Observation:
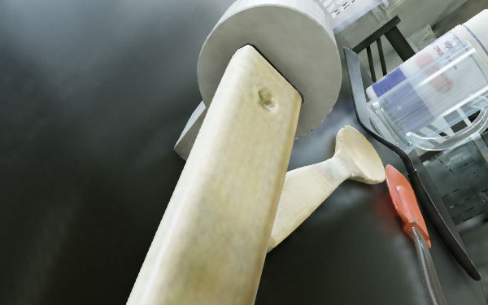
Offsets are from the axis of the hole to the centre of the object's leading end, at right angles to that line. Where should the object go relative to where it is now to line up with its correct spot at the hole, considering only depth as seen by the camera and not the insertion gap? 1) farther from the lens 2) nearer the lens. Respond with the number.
1

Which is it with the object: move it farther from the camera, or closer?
Move it farther from the camera, 4.0 mm.

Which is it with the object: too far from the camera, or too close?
Too close to the camera, 4.0 mm.

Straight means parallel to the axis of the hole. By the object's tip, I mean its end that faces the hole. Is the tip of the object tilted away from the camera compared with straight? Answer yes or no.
no

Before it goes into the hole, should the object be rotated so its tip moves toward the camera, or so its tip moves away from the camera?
It should be rotated so its tip moves away from the camera.

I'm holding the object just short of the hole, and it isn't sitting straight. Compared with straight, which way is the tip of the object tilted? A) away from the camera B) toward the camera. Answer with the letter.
B

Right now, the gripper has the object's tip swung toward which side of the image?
Right
